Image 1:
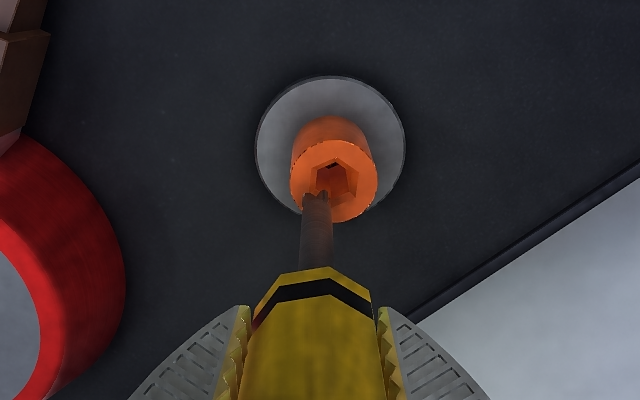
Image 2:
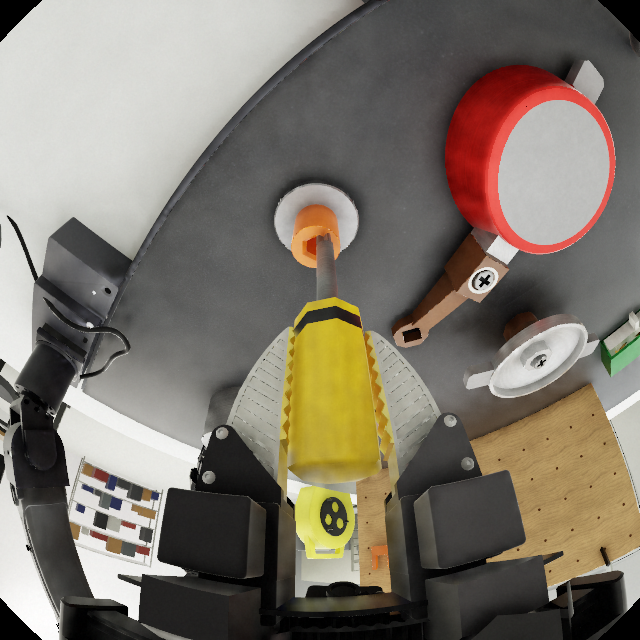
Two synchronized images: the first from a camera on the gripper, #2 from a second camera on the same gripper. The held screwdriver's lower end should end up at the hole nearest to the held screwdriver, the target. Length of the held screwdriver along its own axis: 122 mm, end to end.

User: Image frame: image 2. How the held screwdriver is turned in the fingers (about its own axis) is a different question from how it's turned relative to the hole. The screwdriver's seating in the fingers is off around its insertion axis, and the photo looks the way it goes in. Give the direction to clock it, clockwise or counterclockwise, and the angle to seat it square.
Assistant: clockwise, 11°
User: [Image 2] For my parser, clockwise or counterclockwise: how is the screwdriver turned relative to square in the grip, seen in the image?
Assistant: counterclockwise
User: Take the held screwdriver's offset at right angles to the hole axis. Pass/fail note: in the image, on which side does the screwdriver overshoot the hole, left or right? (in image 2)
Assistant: Right
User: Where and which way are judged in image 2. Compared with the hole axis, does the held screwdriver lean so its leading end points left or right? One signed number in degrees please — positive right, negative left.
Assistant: -1
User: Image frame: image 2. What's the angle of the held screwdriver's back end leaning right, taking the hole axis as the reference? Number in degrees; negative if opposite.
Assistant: 1
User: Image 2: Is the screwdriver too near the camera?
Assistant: Yes
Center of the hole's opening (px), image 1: (333, 183)
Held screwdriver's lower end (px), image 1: (317, 200)
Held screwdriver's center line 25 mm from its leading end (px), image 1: (316, 234)
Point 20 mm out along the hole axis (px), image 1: (336, 208)
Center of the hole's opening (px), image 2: (315, 247)
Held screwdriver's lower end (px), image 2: (324, 238)
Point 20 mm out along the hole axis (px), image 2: (315, 267)
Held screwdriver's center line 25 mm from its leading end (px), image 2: (325, 263)
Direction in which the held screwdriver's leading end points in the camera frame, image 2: [-0.01, -0.70, 0.71]
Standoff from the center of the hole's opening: 0.3 mm
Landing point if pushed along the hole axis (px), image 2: (324, 238)
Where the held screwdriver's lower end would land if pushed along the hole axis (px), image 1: (317, 200)
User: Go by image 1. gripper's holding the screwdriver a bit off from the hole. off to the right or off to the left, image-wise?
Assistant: to the left
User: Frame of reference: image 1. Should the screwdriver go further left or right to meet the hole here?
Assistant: right
